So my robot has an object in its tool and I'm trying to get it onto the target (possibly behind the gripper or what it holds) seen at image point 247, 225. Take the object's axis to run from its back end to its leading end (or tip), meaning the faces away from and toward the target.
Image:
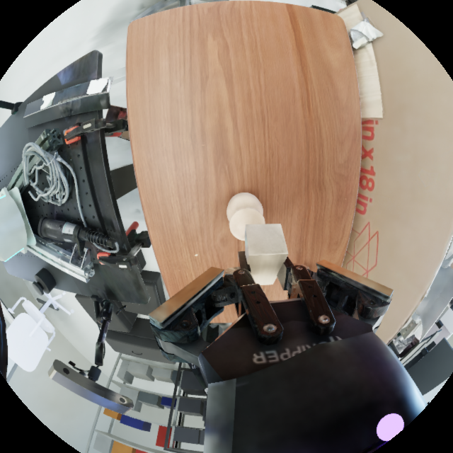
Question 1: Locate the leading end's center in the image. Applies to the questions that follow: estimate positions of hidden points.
[259, 244]
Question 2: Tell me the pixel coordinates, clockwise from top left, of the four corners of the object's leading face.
[245, 224], [280, 223], [269, 259], [242, 260]
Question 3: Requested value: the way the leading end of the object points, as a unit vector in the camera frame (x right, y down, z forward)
[-0.01, -0.77, 0.63]
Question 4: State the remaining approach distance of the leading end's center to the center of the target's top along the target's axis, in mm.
Unclear from this far: about 22 to 44 mm. A closer look would settle it.
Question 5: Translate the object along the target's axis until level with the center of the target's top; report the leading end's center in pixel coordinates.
[254, 226]
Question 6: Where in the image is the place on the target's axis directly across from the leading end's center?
[250, 243]
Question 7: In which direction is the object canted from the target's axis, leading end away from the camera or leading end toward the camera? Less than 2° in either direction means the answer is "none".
Toward
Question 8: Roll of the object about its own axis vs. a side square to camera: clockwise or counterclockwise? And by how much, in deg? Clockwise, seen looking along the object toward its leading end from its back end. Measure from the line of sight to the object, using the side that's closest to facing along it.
Clockwise, 11°
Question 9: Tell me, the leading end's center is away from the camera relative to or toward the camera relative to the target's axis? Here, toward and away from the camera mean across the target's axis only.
Away
